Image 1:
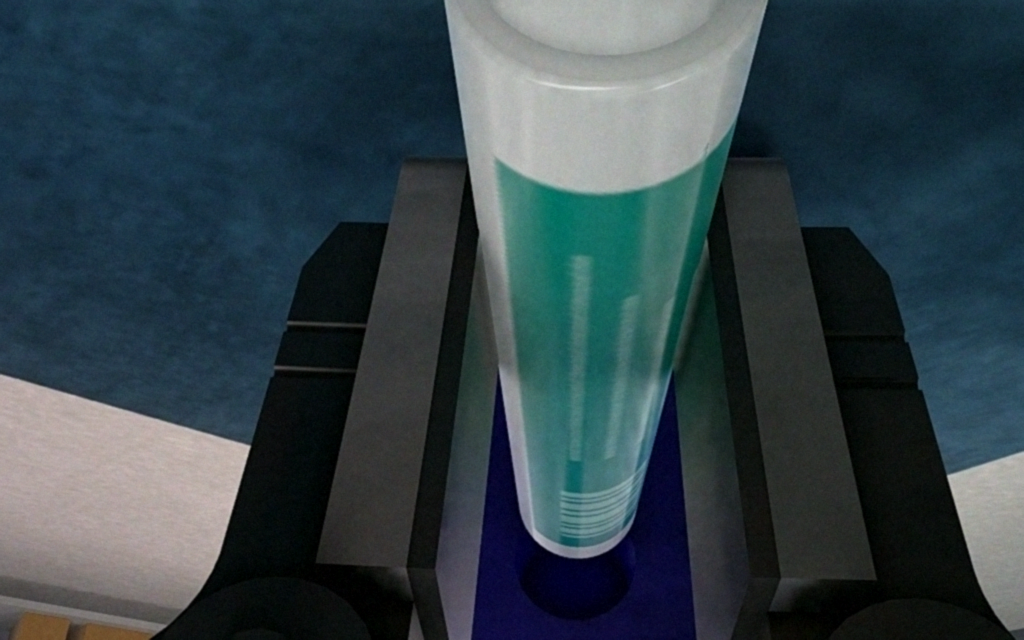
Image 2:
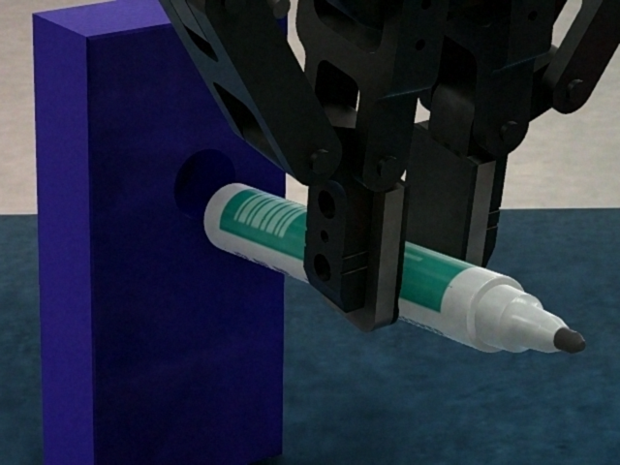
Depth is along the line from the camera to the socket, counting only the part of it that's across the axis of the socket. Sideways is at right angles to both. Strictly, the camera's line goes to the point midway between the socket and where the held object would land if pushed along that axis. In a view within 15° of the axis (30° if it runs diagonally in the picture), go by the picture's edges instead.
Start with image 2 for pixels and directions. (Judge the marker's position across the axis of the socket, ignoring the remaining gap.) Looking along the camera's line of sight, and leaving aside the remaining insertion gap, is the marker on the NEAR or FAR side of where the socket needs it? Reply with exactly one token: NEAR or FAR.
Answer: FAR

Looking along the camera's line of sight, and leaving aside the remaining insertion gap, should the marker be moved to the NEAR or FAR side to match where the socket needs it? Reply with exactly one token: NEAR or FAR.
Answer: NEAR

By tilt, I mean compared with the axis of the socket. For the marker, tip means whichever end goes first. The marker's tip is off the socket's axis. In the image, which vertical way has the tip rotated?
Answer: Down

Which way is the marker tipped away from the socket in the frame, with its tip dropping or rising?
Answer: dropping

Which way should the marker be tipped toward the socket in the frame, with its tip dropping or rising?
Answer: rising

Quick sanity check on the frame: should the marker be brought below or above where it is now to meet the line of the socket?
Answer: Above

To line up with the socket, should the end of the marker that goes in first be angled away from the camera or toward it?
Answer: toward
